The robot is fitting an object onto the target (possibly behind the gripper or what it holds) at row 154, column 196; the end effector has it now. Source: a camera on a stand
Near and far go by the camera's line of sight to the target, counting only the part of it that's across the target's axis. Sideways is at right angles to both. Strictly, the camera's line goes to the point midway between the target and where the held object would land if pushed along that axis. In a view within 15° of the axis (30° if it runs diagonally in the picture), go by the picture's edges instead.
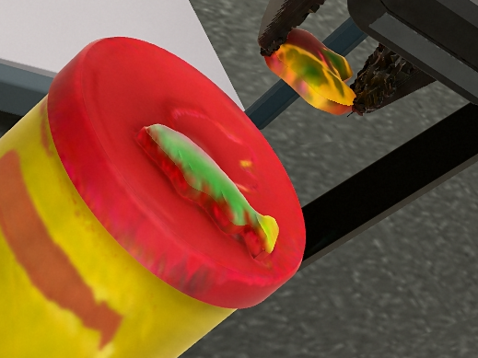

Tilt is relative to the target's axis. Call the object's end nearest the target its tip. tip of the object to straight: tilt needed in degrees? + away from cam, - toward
-3°
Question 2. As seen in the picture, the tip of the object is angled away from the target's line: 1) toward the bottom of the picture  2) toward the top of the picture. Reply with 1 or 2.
1
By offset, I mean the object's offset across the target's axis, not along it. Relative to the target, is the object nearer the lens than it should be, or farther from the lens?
Nearer
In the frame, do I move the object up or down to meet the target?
up
